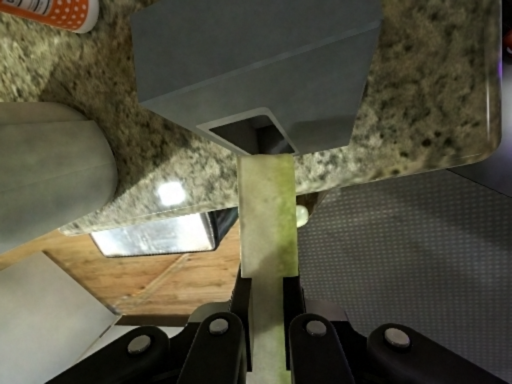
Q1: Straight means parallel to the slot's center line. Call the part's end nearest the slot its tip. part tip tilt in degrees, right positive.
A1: 6
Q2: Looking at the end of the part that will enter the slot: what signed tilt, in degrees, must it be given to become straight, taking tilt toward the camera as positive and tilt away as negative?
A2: -5°
